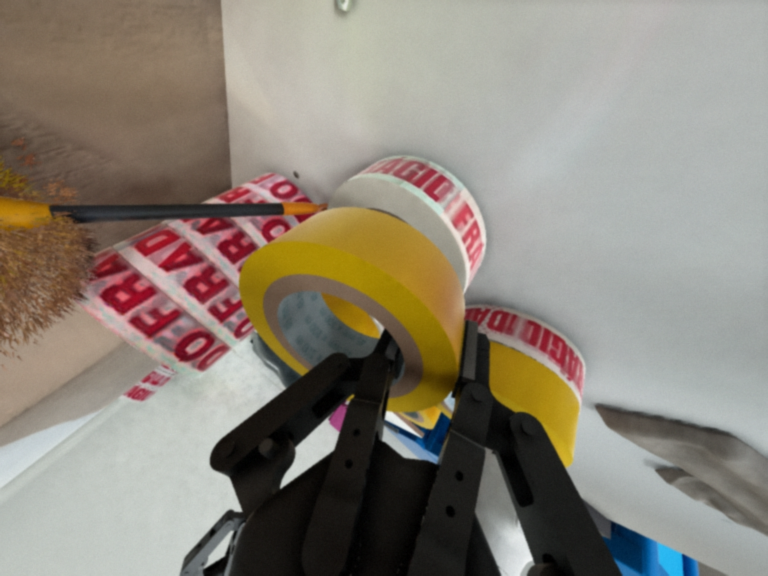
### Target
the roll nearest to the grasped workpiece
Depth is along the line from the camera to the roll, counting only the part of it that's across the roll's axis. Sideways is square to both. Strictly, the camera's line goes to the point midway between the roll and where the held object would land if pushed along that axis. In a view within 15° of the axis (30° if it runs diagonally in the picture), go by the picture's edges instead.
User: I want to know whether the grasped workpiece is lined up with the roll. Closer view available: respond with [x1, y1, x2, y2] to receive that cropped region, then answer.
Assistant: [200, 60, 580, 440]
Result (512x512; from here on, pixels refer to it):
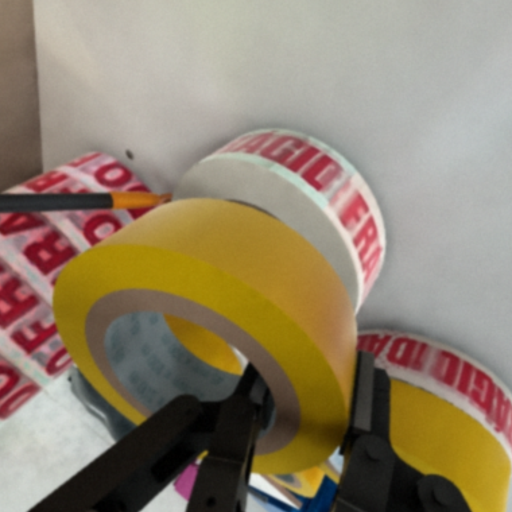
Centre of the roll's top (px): (251, 269)
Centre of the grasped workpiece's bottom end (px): (225, 323)
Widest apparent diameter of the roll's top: 226 px
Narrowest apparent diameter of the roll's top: 142 px
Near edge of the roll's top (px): (312, 198)
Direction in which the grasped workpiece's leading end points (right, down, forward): [0.35, -0.59, 0.73]
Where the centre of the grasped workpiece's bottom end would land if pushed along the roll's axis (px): (276, 266)
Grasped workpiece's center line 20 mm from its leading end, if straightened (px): (201, 351)
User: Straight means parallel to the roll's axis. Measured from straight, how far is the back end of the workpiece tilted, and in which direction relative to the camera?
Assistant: 17°, toward the camera
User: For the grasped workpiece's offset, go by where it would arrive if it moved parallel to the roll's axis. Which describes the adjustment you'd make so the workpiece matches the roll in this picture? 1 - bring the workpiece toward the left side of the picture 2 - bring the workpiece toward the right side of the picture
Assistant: 1
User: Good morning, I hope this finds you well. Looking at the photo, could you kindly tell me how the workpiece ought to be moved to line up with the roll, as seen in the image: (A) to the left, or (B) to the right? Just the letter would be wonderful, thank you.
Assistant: A
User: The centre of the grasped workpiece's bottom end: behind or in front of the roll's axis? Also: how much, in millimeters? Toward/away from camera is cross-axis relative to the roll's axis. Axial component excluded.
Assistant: 18 mm in front
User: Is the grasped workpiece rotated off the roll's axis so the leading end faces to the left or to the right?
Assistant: Left
